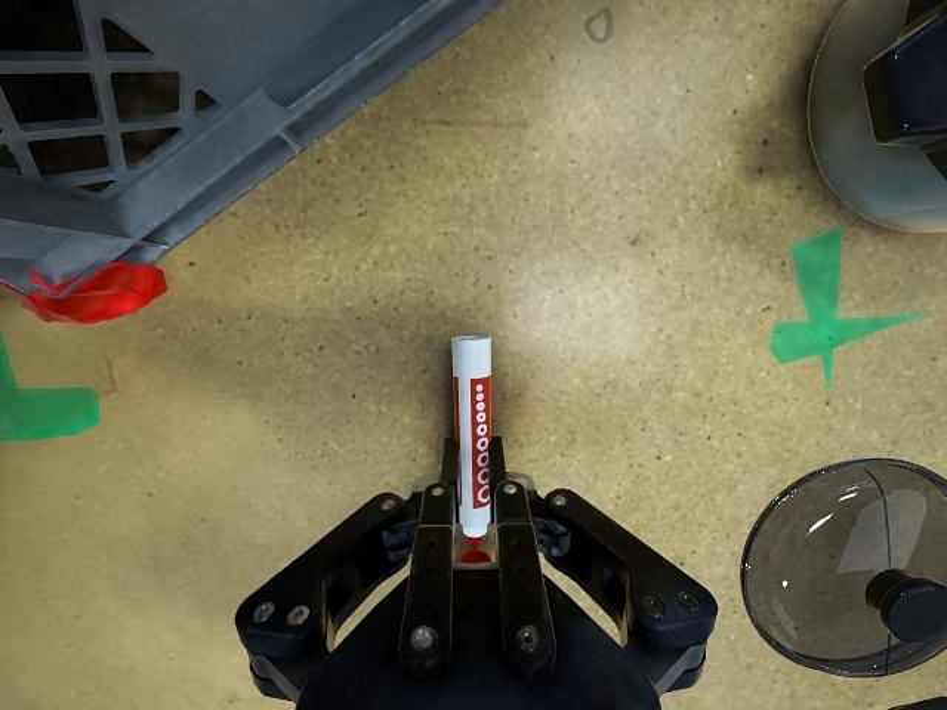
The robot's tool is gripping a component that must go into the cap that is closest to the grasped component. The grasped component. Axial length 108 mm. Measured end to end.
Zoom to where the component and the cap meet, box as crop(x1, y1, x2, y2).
crop(400, 450, 550, 600)
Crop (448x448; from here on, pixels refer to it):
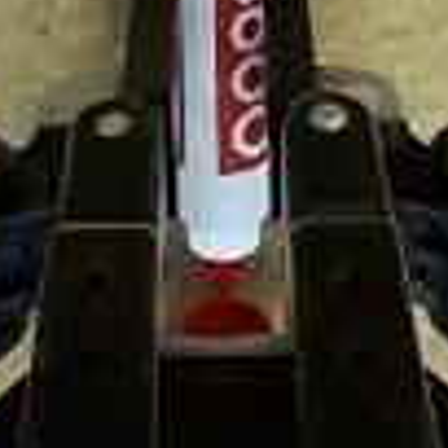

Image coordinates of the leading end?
(224, 290)

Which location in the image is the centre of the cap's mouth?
(225, 329)

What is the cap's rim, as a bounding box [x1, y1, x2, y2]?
[187, 304, 264, 356]

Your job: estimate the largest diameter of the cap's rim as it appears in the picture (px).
77

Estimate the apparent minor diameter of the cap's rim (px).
52

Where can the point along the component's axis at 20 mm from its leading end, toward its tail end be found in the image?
(222, 183)

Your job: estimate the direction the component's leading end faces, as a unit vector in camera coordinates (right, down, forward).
[0.02, 0.99, 0.16]

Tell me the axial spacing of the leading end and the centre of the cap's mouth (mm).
6

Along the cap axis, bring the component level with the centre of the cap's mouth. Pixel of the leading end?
(225, 323)

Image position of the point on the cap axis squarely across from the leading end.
(224, 297)

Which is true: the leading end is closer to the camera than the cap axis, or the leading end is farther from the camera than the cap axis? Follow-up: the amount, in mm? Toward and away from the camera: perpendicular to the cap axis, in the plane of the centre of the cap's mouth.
2 mm farther
